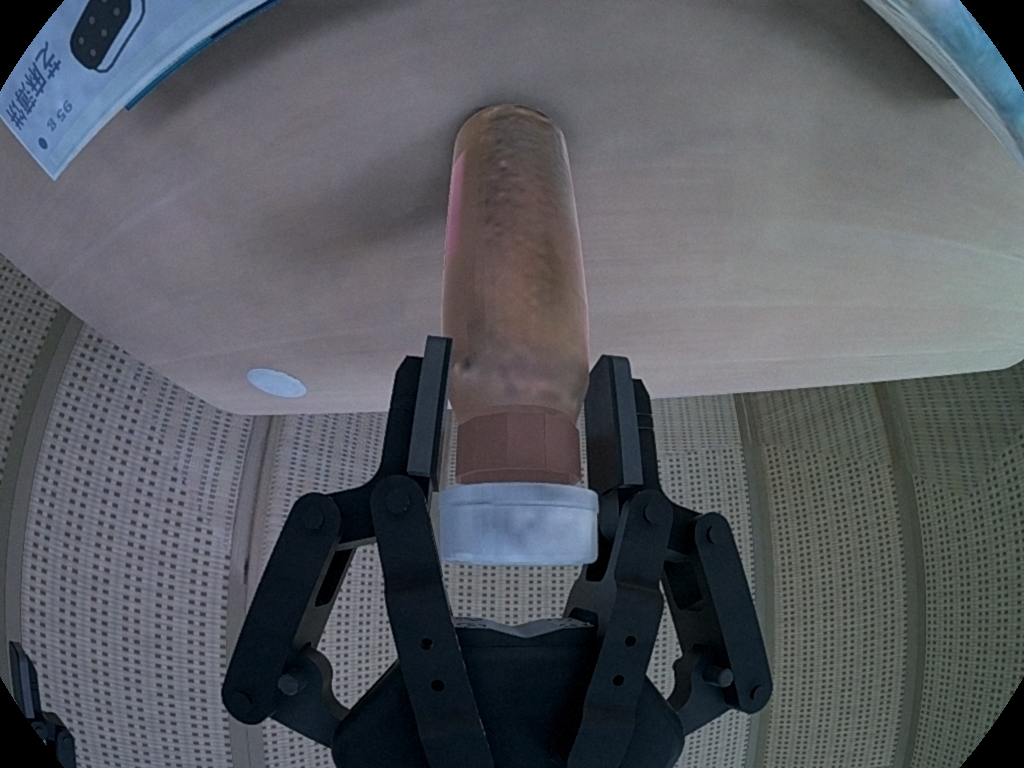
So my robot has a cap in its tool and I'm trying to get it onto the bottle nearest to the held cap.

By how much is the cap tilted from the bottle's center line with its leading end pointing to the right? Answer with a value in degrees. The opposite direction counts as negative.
0
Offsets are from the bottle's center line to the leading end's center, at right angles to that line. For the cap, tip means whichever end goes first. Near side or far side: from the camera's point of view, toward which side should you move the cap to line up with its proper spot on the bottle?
Far side
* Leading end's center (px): (518, 497)
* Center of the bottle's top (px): (517, 482)
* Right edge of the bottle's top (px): (580, 482)
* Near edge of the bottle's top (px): (517, 468)
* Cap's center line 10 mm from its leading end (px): (517, 536)
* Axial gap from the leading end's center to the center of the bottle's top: 5.2 mm
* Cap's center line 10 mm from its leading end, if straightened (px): (517, 536)
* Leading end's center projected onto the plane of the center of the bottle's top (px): (518, 478)
